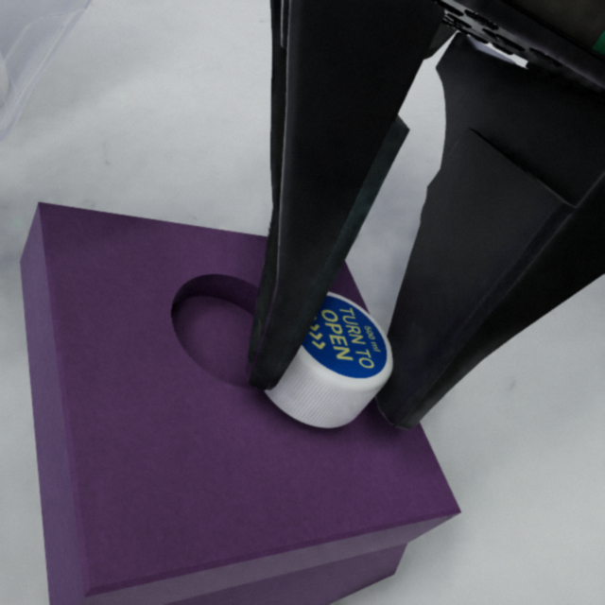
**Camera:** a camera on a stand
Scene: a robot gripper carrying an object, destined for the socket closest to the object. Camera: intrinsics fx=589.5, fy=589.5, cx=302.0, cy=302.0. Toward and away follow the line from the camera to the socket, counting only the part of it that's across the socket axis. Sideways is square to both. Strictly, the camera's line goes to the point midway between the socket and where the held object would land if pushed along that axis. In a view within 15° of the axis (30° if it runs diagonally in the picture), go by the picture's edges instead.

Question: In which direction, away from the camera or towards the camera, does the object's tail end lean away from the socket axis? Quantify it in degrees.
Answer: 1 deg away
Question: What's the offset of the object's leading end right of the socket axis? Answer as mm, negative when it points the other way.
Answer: 21.1
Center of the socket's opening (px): (237, 328)
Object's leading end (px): (309, 375)
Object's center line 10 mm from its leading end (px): (328, 350)
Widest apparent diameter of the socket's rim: 139 px
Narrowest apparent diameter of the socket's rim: 98 px
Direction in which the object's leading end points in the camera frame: [-0.44, 0.67, 0.61]
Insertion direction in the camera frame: [-0.50, 0.60, 0.62]
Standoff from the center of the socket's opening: 2.7 mm
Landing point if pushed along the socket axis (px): (304, 380)
